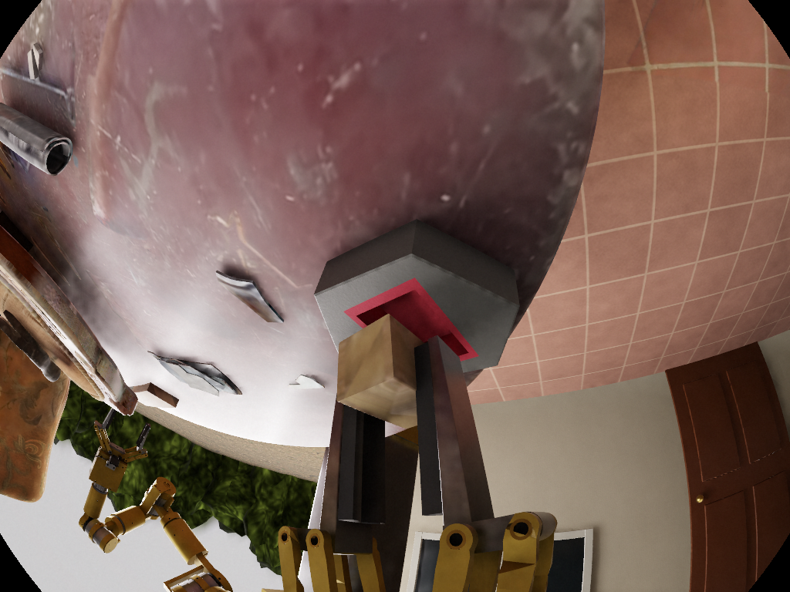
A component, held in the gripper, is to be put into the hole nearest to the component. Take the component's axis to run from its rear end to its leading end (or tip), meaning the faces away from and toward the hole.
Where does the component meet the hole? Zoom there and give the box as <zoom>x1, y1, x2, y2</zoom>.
<zoom>270, 190, 550, 470</zoom>
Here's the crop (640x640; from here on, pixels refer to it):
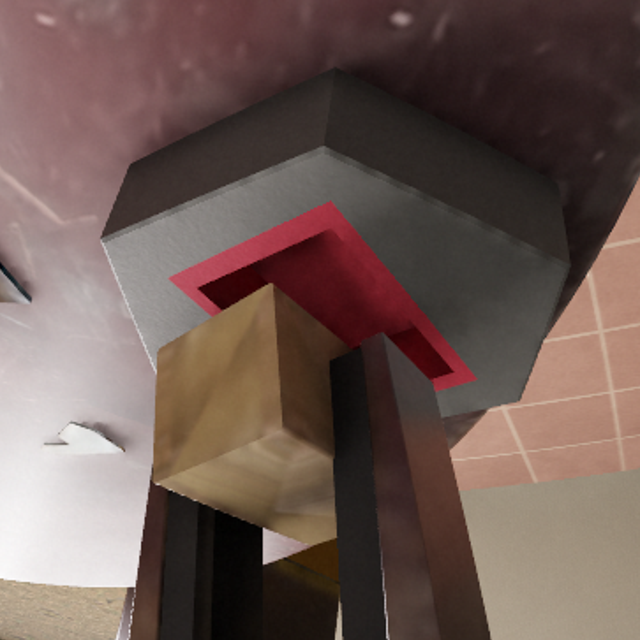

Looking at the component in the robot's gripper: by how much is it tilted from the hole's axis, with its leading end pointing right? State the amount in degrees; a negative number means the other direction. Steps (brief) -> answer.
Leading end at (288, 371)
20 mm back along its center line: (295, 460)
If it were straight, that would be at (274, 459)
The difference has a component of 20.7 px right
At about 5.23 px/mm, that's 20.7 / 5.23 = 4.0 mm
Its rear end leans asin(4.0 / 20) = 12° that way, so its leading end points left
So: -12

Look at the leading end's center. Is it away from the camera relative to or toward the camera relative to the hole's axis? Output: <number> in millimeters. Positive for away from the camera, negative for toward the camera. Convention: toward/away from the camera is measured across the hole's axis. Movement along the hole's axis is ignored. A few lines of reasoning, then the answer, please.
Leading end at (288, 371), hole at (332, 333)
Gap along the axis ≈ 13.3 mm
Pushed straight in, it lands at (296, 319)
Its miss has a component of 8.9 px toward the camera
Scale that way ≈ 2.54 px/mm
Offset = 8.9 / 2.54 = 3.5 mm
So: -3.5

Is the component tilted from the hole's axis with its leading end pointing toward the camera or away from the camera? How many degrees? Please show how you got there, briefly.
Leading end at (288, 371)
20 mm back along its center line: (295, 460)
If it were straight, that would be at (274, 459)
The difference has a component of 1.0 px toward the camera
At about 2.01 px/mm, that's 1.0 / 2.01 = 0.5 mm
Its rear end leans asin(0.5 / 20) = 1° that way, so its leading end points away from the camera
So: Away, 1°

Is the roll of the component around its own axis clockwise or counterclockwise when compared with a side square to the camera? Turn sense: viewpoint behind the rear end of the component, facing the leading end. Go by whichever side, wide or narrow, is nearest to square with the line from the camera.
Counterclockwise

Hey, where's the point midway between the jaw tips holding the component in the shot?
(292, 412)

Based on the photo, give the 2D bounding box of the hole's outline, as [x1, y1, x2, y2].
[202, 227, 451, 406]
